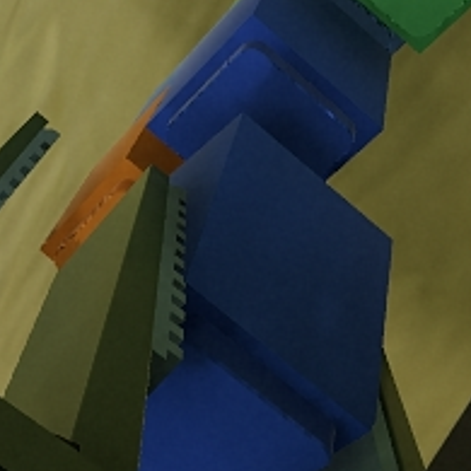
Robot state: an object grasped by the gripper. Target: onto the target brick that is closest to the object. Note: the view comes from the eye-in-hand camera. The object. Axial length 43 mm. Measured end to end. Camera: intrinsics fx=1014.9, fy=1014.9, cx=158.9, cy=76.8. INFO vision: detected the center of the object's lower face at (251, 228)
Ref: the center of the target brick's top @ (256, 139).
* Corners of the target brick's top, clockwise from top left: (249, 40), (363, 141), (262, 230), (155, 137)
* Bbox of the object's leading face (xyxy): [119, 110, 394, 330]
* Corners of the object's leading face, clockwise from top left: (119, 217), (243, 110), (394, 239), (259, 330)
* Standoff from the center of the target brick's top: 2.38 cm
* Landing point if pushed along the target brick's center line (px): (273, 162)
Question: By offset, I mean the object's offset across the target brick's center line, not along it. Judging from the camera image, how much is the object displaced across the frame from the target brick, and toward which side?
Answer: 4.2 mm toward the right
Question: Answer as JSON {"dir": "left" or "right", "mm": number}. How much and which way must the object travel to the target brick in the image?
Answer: {"dir": "left", "mm": 4.2}
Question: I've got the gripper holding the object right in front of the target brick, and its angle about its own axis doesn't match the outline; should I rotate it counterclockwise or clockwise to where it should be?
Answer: Rotate it 2° counterclockwise.
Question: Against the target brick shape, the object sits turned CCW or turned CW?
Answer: CW
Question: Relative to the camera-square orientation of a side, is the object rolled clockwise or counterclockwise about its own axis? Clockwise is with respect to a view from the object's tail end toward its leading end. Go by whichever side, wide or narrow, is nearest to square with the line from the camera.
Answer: Clockwise
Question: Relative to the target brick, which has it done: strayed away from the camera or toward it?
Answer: away
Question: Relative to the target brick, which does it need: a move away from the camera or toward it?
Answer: toward
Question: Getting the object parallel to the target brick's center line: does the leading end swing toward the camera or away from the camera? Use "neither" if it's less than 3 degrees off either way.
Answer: Away
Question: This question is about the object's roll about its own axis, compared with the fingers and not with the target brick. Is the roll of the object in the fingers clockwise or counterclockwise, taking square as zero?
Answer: Clockwise
